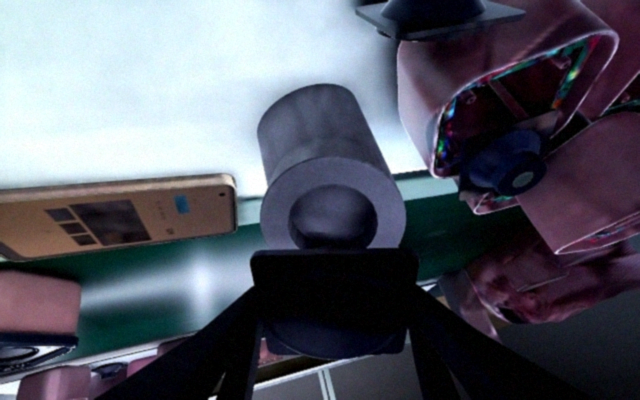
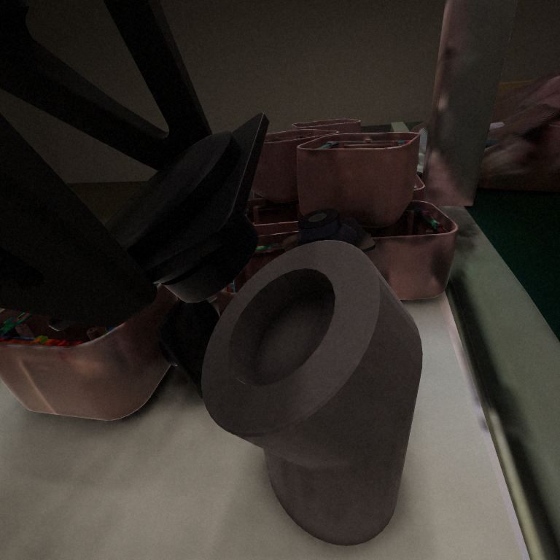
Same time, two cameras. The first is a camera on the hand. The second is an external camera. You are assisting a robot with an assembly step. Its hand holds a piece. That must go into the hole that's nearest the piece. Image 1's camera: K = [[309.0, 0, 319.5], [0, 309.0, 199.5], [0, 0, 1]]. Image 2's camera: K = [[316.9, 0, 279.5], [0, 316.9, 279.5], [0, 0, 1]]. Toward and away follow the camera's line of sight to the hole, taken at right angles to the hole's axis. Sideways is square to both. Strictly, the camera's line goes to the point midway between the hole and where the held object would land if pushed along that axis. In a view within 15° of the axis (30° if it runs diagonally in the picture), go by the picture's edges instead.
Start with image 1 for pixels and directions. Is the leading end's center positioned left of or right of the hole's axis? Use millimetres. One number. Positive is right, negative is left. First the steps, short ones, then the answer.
Leading end at (333, 270), hole at (332, 225)
Gap along the axis ≈ 29.3 mm
Pushed straight in, it lands at (332, 230)
Its miss has a component of 0.2 px left
Scale that way ≈ 2.06 px/mm
Offset = 0.2 / 2.06 = 0.1 mm
=> -0.1
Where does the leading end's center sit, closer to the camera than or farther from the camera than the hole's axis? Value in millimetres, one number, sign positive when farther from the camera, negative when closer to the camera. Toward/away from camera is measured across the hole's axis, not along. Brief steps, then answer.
Image 1: leading end at (333, 270), hole at (332, 225)
Image 2: leading end at (219, 262), hole at (276, 321)
Let g be the gap along the axis, d the offset away from image 1's camera, and s the offset to the right in image 1
s ≈ -0.1 mm
In image 1 it looks 18.0 mm out along the axis: 0.53 g + 0.85 d = 18.0
In image 2 it looks 22.5 mm out along the axis: 0.81 g - 0.39 d + 0.45 s = 22.5
Solving: g = 29.2 mm, d = 2.9 mm
=> 2.9
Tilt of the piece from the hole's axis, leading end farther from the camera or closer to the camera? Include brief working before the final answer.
Leading end at (333, 270)
20 mm back along its center line: (334, 311)
If it were straight, that would be at (334, 308)
The difference has a component of 3.1 px farther from the camera
At about 2.07 px/mm, that's 3.1 / 2.07 = 1.5 mm
Its rear end leans asin(1.5 / 20) = 4° that way, so its leading end points closer to the camera
=> closer
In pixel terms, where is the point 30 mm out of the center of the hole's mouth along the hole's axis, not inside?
(333, 265)
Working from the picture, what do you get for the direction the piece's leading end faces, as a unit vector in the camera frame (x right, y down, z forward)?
[0.02, -0.53, 0.85]
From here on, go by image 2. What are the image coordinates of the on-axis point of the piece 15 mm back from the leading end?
(179, 223)
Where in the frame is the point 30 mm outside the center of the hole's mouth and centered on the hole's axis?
(210, 265)
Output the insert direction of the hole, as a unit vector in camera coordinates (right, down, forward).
[0.61, 0.59, 0.53]
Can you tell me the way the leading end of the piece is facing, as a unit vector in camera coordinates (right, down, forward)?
[0.55, 0.62, 0.56]
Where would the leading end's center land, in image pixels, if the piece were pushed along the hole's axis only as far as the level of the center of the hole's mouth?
(283, 318)
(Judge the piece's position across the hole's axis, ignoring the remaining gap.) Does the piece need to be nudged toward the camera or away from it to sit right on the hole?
Away from it
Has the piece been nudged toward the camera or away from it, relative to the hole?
Toward it
